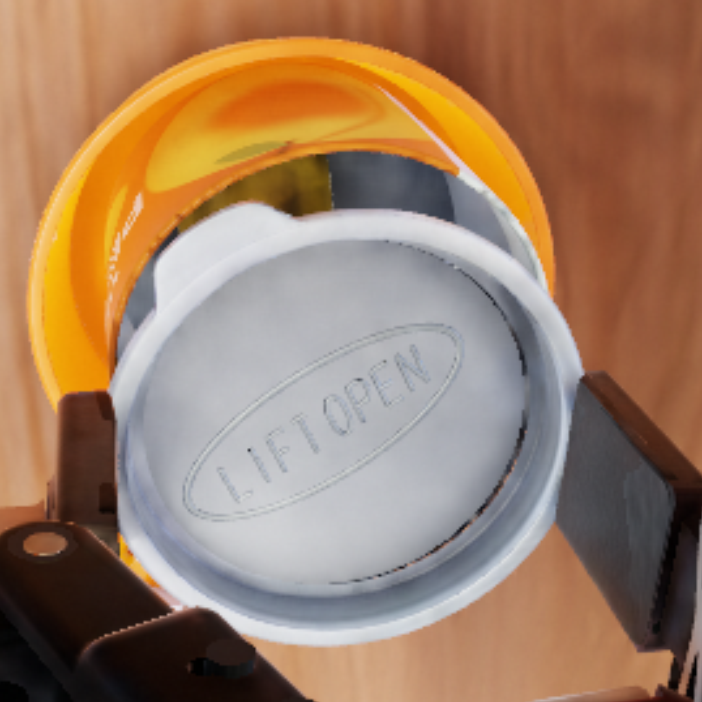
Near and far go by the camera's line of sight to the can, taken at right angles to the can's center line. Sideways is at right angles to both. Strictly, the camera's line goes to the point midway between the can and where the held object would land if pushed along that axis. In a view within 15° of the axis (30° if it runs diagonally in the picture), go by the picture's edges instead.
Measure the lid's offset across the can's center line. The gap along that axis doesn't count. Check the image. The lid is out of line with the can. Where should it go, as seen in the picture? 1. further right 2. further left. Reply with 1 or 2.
1
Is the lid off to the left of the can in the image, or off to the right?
It's off to the left.
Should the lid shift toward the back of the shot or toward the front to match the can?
Toward the front
